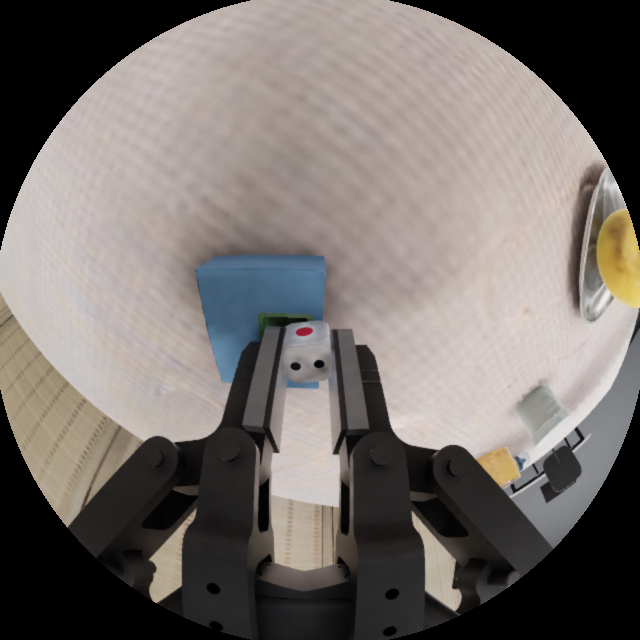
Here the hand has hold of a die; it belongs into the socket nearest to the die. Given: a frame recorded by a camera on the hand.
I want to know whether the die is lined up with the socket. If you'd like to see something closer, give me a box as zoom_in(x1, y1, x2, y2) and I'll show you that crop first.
zoom_in(220, 250, 390, 420)
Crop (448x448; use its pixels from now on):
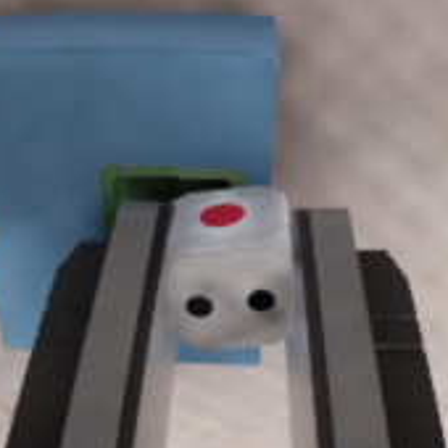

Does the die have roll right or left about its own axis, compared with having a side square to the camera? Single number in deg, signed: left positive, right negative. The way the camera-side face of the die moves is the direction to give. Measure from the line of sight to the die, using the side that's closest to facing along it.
9

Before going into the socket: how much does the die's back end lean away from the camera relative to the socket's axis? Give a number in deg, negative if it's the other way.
-3

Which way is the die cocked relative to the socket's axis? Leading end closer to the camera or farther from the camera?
Farther

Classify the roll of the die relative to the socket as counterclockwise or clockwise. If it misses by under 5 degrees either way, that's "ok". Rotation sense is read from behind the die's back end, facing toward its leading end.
Counterclockwise

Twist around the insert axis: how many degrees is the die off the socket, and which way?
9°, counterclockwise

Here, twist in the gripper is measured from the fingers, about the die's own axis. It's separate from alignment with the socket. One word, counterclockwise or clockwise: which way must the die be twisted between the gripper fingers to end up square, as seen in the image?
clockwise

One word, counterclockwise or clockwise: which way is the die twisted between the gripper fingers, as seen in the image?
counterclockwise

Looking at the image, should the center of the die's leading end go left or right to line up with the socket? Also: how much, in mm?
Left, 8.5 mm

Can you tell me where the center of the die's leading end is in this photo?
[231, 236]

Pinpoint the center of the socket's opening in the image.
[173, 228]

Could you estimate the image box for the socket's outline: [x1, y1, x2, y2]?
[111, 175, 233, 276]

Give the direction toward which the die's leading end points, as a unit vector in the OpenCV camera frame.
[-0.03, -0.46, 0.89]

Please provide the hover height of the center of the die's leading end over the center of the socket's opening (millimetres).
1.6 mm

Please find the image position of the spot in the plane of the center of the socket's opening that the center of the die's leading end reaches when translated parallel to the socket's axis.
[232, 230]

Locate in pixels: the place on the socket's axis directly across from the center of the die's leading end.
[172, 234]
